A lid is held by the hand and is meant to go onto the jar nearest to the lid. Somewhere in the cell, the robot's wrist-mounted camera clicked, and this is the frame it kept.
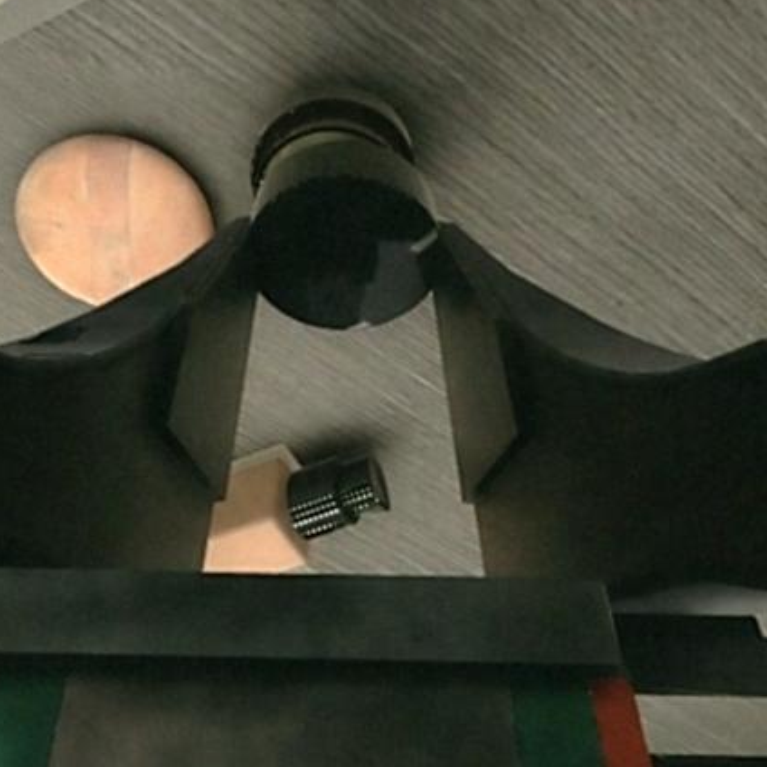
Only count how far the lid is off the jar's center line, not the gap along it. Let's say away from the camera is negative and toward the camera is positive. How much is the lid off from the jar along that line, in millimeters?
-2.7 mm
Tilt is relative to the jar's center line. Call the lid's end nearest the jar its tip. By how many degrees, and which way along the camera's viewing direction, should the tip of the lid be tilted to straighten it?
7.4° away from the camera
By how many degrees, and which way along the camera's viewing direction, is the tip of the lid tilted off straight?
7.4° toward the camera
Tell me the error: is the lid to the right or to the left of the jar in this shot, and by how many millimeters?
To the right, 3.4 millimeters
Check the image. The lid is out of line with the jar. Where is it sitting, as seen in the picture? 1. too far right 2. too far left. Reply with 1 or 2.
1
